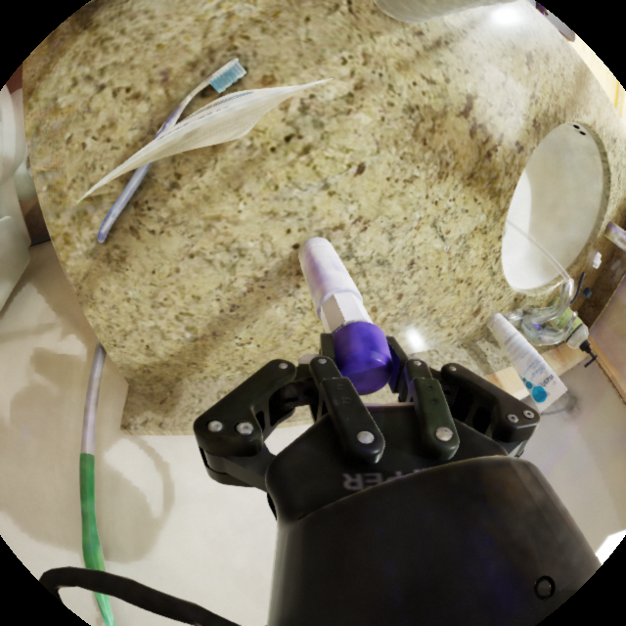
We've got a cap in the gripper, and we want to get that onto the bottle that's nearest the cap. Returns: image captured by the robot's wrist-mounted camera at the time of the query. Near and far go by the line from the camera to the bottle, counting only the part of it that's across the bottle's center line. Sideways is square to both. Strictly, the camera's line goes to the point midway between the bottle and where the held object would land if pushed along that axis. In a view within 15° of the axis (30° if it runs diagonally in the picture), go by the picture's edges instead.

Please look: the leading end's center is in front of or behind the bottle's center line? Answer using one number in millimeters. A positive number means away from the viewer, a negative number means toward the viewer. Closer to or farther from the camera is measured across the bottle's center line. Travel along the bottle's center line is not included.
0.7
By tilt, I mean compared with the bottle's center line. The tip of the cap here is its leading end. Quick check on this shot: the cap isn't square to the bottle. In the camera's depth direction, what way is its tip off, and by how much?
Away from the camera, 11°
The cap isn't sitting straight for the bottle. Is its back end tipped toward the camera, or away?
Toward
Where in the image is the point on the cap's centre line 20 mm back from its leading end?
(361, 365)
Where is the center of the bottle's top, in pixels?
(352, 335)
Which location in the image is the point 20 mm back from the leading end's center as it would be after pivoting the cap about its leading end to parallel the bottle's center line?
(368, 367)
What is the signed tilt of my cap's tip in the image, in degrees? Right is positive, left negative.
9°
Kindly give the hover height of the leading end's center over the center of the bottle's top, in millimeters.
6.4
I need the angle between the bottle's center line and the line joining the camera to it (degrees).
52
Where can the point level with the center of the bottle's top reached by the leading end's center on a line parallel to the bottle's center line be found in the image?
(354, 335)
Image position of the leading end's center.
(357, 342)
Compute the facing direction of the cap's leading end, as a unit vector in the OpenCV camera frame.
[0.01, -0.58, 0.81]
